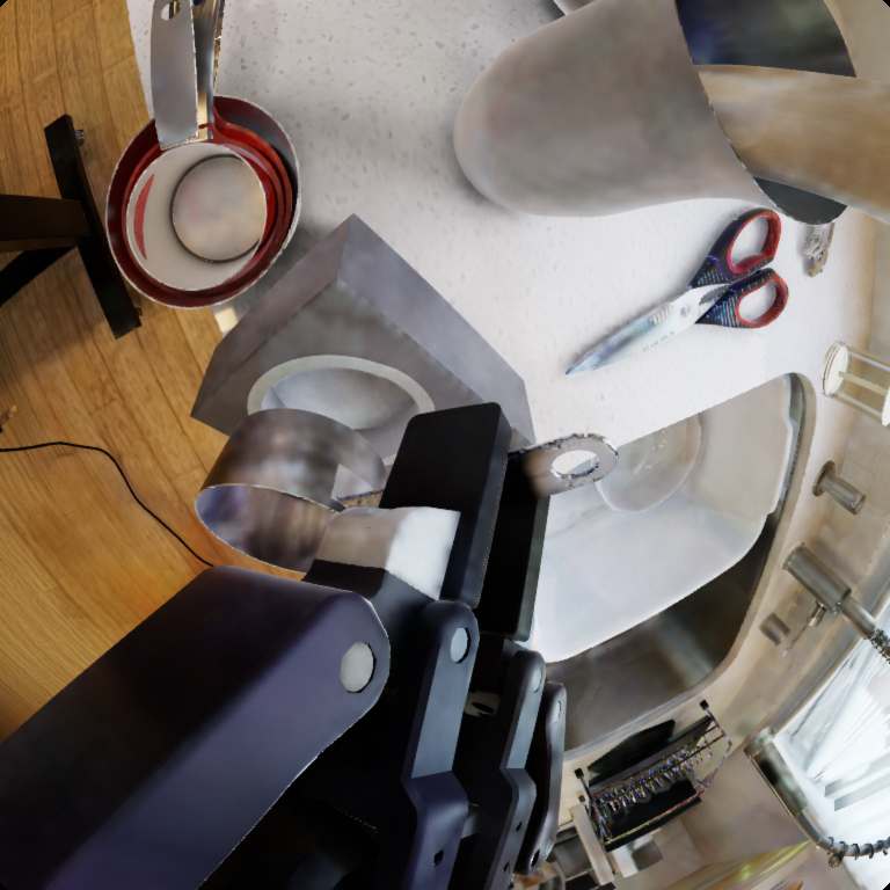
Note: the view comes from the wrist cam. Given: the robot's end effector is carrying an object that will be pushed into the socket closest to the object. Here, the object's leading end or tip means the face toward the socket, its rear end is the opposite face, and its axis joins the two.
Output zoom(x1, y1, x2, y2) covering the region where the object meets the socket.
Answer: zoom(150, 270, 480, 600)
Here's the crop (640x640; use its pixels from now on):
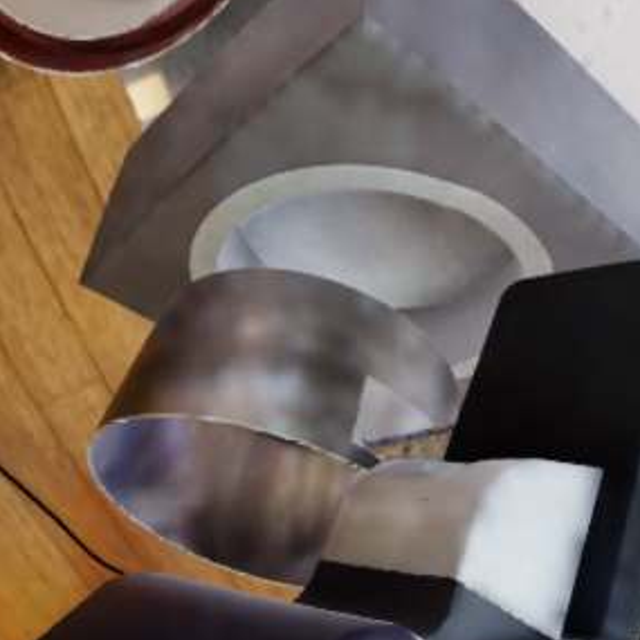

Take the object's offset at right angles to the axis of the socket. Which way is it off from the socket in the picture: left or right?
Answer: Left

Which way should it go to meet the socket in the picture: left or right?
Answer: Right

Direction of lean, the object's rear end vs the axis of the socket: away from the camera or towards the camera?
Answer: Towards

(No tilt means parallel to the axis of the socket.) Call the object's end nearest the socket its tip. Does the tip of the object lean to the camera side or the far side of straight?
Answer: It leans to the far side, by 3°.

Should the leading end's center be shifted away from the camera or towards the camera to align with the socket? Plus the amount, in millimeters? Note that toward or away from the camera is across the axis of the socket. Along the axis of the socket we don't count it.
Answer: 1 mm away

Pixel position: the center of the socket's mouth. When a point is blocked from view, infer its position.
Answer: (371, 294)

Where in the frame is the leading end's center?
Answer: (306, 370)

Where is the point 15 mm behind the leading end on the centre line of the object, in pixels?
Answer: (283, 448)

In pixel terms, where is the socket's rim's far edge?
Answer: (357, 372)

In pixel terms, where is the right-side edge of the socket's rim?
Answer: (522, 314)

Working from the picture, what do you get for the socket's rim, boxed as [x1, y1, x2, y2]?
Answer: [217, 188, 524, 374]

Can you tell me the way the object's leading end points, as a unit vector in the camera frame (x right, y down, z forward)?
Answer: [0.07, -0.78, 0.62]

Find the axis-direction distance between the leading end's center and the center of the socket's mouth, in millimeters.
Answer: 17

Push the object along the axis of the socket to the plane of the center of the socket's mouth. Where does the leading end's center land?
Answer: (319, 284)
